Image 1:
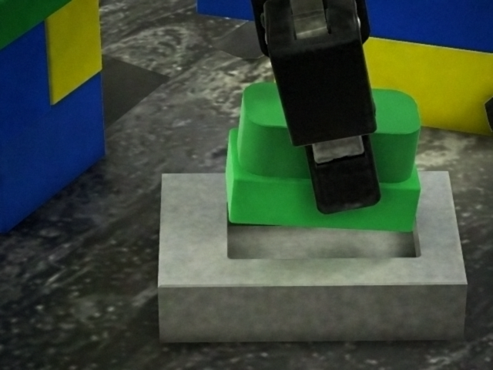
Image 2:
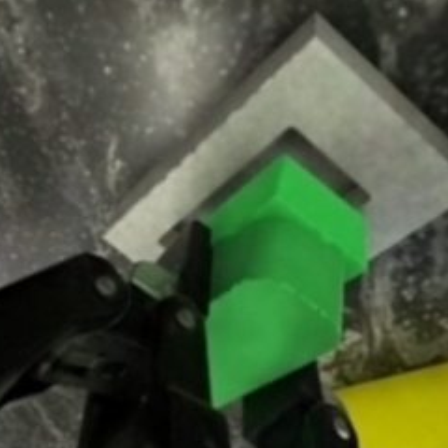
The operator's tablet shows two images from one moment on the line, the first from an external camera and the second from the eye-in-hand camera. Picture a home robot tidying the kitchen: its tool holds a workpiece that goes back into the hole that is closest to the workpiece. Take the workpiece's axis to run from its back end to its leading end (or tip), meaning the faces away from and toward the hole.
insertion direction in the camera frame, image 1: [0.00, 0.82, 0.58]

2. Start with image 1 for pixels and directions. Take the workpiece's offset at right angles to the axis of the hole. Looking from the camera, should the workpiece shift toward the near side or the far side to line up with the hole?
Far side

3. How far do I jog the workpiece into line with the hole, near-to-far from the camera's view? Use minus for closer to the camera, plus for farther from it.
+1.4 mm
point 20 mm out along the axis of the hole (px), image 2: (249, 263)
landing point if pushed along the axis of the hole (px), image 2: (257, 215)

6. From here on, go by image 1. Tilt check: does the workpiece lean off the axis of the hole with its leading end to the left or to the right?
left

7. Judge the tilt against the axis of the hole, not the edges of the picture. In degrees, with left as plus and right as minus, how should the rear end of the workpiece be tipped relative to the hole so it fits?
+6°
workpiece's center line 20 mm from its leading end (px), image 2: (240, 292)

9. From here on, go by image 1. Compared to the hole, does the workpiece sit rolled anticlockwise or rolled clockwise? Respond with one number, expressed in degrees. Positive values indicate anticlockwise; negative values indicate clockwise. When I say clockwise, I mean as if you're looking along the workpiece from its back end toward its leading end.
2

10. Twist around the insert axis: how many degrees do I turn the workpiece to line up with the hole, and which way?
2°, clockwise
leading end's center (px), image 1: (317, 201)
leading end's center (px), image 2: (253, 240)
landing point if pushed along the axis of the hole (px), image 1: (317, 230)
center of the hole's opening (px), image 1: (322, 228)
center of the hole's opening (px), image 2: (257, 221)
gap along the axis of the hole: 12.5 mm
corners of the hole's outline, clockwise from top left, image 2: (155, 241), (291, 124), (373, 197), (229, 300)
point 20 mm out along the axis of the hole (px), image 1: (323, 181)

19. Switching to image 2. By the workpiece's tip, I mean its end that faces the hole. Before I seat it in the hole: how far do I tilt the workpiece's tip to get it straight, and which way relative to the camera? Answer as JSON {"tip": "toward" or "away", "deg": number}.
{"tip": "away", "deg": 5}

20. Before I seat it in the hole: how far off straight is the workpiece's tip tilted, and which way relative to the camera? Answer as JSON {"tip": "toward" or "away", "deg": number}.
{"tip": "toward", "deg": 5}
